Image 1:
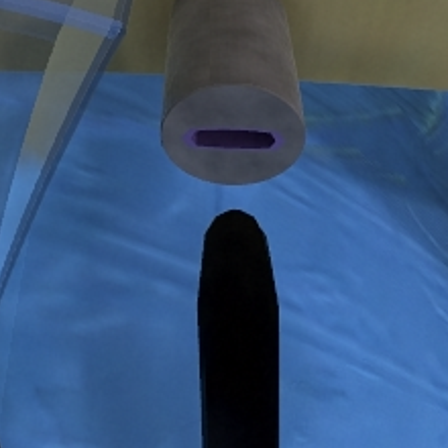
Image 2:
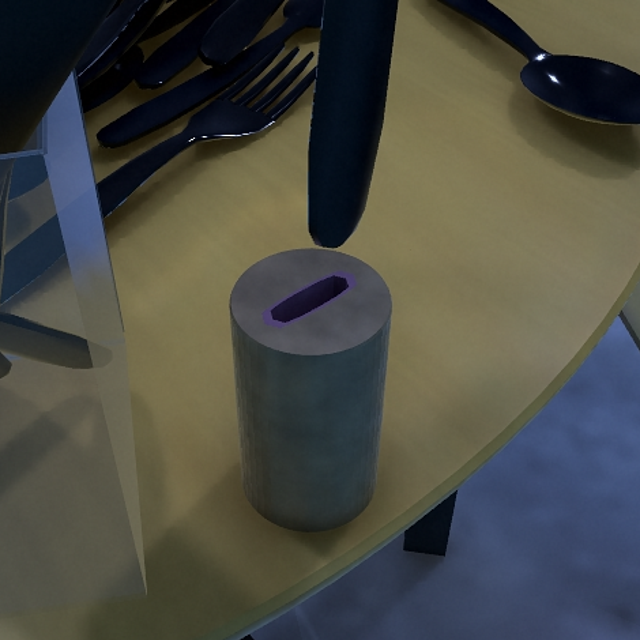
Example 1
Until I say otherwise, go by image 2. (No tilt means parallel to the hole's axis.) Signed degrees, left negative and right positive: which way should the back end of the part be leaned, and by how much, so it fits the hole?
-2°
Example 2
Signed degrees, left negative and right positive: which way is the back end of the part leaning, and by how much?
+2°
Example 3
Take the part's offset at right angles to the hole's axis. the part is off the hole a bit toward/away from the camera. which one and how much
toward, 3.9 mm
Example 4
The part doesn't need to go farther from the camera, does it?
Yes, it does.
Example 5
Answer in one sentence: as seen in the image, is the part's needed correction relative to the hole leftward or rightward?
Its needed correction is leftward.
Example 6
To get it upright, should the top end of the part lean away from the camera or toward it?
away
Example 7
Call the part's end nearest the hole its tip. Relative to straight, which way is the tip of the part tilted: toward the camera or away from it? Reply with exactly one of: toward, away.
away
